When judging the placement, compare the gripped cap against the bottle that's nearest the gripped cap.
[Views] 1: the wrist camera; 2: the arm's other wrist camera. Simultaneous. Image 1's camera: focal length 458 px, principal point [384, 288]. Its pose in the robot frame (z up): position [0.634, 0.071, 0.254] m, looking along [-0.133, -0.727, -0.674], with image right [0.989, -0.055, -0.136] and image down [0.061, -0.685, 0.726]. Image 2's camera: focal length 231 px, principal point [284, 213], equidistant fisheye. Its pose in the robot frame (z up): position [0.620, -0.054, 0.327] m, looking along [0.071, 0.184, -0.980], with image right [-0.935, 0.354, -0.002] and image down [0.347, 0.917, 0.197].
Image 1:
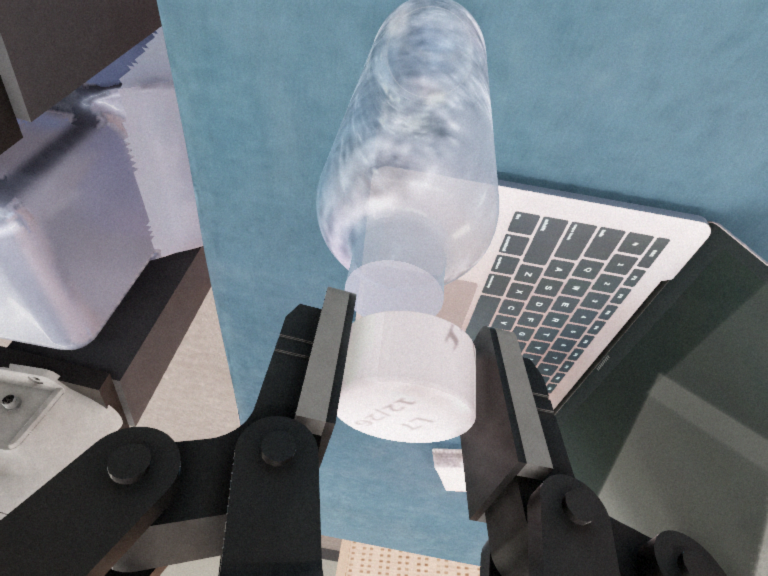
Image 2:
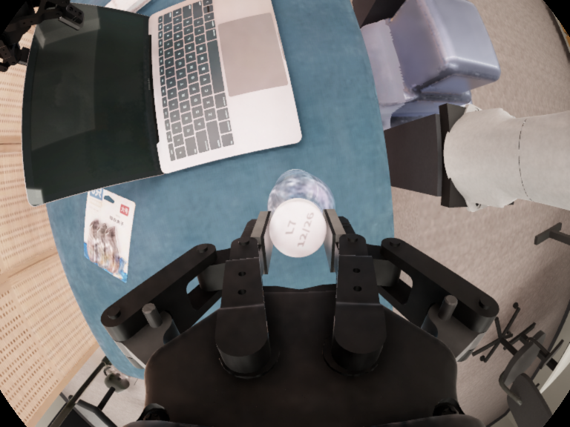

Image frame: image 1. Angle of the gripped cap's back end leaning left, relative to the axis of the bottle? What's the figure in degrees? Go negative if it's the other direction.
-1
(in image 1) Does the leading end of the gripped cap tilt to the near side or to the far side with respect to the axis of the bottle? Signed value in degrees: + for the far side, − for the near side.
-4
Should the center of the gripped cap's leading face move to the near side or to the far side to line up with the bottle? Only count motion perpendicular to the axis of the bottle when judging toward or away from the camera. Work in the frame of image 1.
near side
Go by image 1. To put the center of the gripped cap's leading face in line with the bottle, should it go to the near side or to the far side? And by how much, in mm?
near side, 1.5 mm
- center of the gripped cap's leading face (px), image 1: [407, 349]
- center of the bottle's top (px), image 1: [393, 296]
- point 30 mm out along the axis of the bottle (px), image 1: [376, 398]
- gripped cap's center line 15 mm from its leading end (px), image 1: [401, 407]
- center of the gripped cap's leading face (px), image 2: [297, 224]
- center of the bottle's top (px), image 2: [304, 218]
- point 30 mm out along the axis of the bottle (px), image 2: [309, 230]
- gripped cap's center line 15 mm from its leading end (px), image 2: [298, 228]
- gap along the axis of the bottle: 15.0 mm
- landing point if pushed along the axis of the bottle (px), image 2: [296, 218]
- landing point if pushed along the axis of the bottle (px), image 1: [413, 302]
